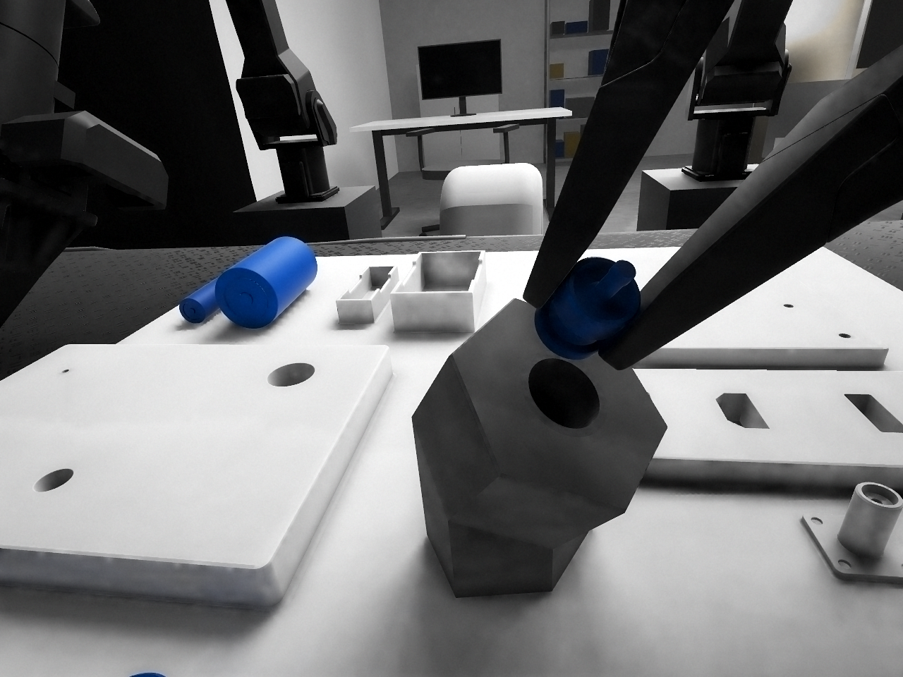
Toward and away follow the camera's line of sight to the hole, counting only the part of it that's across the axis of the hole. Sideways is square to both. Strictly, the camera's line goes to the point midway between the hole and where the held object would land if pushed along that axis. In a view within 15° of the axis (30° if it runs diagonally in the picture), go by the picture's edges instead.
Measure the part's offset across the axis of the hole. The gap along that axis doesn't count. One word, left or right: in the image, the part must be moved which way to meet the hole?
right
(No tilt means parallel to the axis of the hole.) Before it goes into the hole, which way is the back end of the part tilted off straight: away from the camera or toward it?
The back end is tilted 16.7° toward the camera.
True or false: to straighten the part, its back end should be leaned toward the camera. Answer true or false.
false
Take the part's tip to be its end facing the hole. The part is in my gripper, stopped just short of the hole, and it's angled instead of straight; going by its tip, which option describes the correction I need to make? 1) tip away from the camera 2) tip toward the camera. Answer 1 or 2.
2
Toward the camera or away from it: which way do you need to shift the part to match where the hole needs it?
Toward
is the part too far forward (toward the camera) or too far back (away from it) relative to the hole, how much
too far back, 7.3 mm
